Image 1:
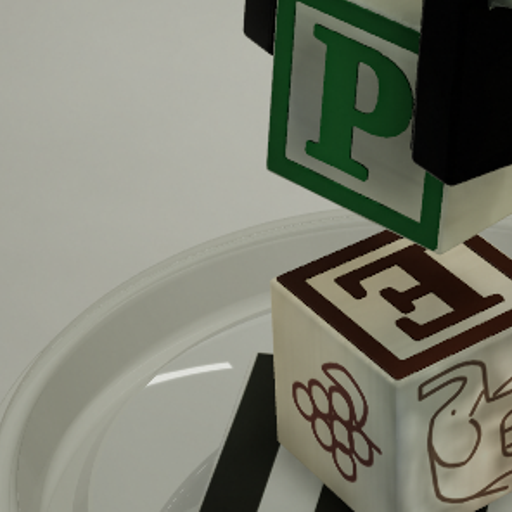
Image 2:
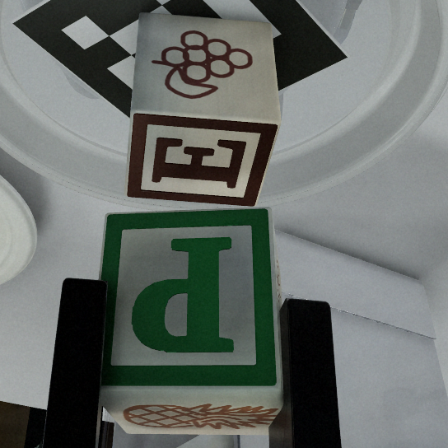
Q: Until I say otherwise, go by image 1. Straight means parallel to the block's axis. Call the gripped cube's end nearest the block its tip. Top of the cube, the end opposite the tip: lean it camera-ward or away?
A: Camera-ward

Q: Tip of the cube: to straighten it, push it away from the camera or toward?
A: Away

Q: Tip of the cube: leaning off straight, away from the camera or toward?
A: Toward

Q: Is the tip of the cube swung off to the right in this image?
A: No.

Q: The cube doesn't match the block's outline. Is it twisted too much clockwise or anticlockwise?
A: anticlockwise

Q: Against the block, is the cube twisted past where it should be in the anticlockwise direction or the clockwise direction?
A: anticlockwise
